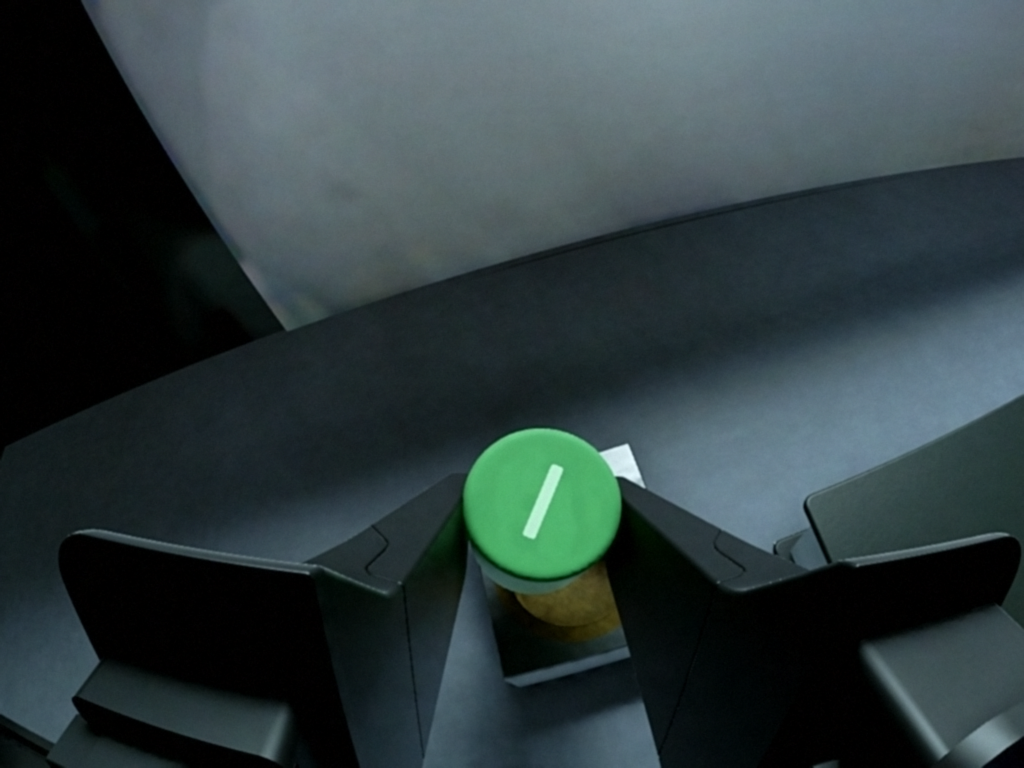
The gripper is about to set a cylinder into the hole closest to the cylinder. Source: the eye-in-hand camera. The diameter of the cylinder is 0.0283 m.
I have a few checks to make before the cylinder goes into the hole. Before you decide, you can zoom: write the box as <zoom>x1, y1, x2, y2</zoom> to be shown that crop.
<zoom>380, 380, 680, 680</zoom>
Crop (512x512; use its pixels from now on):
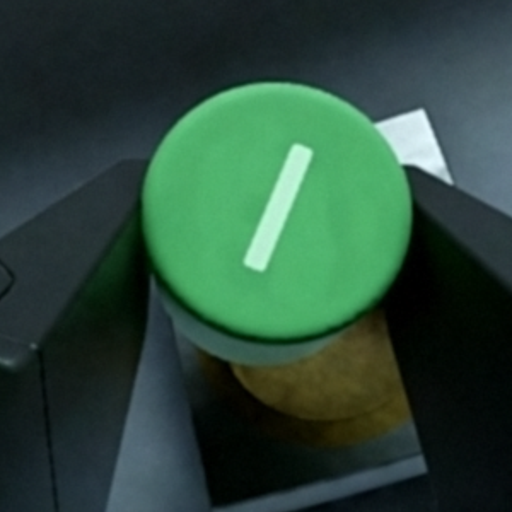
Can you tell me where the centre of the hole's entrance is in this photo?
(327, 313)
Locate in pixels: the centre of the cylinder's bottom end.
(261, 260)
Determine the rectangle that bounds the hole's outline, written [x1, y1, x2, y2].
[219, 215, 437, 419]
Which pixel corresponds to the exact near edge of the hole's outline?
(367, 412)
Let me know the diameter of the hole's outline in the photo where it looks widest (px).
220
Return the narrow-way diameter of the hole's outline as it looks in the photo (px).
203
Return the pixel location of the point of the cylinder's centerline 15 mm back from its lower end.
(269, 235)
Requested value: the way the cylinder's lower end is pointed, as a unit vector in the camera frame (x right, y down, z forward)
[-0.03, 0.46, 0.89]
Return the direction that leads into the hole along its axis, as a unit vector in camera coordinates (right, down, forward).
[0.20, 0.60, 0.78]
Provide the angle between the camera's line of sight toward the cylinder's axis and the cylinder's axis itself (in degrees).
12
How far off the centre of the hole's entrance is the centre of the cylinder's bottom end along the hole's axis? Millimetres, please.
19 mm
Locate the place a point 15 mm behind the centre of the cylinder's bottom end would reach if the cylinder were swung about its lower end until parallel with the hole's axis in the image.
(240, 214)
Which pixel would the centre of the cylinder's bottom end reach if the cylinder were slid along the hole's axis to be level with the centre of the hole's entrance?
(281, 304)
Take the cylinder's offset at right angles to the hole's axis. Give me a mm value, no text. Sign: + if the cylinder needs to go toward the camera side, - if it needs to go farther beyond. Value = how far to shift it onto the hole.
4
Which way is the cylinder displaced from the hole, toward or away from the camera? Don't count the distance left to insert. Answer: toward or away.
away
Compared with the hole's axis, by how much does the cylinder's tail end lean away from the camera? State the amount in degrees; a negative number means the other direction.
-14
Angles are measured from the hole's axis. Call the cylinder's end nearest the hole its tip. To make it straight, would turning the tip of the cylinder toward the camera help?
Yes
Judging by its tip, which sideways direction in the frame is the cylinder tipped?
Left
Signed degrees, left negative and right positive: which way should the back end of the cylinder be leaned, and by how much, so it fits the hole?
-9°
